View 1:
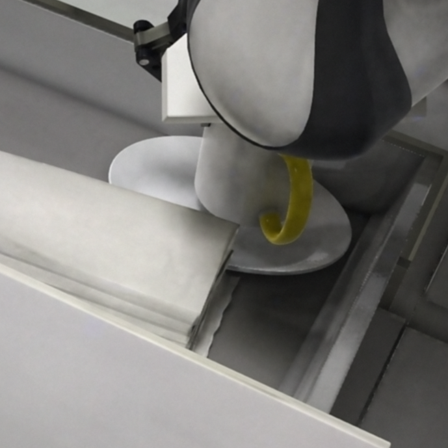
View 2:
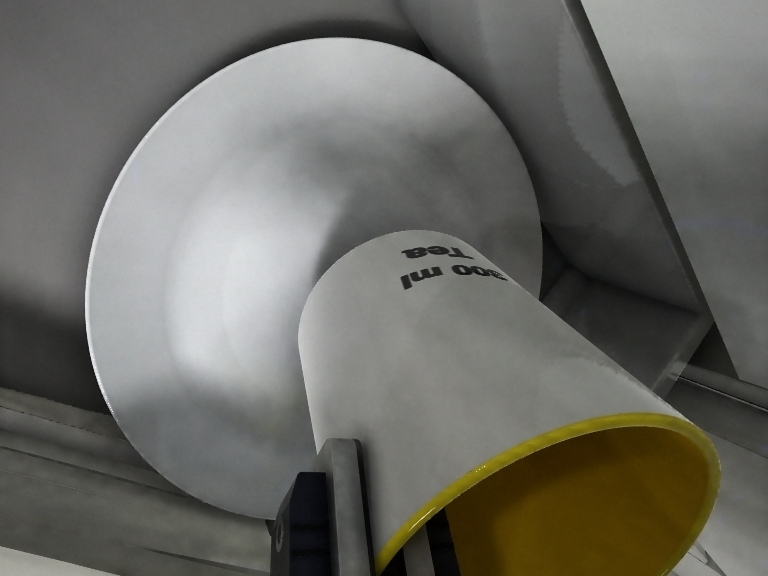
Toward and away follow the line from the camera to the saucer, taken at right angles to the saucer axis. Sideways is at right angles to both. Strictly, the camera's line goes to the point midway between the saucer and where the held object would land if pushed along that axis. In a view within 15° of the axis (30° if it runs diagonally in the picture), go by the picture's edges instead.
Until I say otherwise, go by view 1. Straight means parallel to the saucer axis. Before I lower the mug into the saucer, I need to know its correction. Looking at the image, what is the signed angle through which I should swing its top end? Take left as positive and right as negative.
-3°
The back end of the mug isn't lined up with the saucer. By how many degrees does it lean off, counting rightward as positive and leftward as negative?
-3°
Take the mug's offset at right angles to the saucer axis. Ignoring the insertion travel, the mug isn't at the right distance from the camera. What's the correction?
Move it farther from the camera.
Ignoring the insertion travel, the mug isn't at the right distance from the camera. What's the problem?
It's too close to the camera.
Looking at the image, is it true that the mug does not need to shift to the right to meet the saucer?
Yes
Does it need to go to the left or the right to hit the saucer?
left
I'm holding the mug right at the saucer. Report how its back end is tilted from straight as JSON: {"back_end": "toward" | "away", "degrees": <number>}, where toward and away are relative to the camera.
{"back_end": "toward", "degrees": 17}
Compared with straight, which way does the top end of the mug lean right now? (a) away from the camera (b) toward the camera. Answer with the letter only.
b
